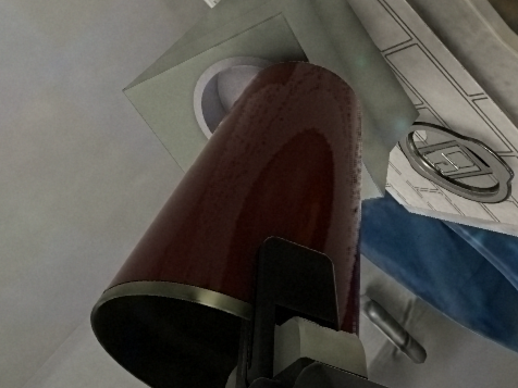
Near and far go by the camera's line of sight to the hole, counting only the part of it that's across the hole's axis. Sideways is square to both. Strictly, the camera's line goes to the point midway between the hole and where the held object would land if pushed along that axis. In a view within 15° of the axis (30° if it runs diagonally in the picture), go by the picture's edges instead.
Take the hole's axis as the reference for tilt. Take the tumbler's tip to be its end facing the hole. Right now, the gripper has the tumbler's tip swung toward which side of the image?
Left
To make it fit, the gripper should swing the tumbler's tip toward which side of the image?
Right
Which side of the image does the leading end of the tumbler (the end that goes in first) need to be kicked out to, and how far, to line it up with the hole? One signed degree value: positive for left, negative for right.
-4°
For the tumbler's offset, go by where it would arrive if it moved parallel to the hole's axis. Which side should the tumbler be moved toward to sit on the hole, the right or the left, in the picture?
left
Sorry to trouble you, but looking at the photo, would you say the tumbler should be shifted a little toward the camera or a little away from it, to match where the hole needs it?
away
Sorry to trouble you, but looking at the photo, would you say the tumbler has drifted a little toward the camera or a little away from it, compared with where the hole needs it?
toward
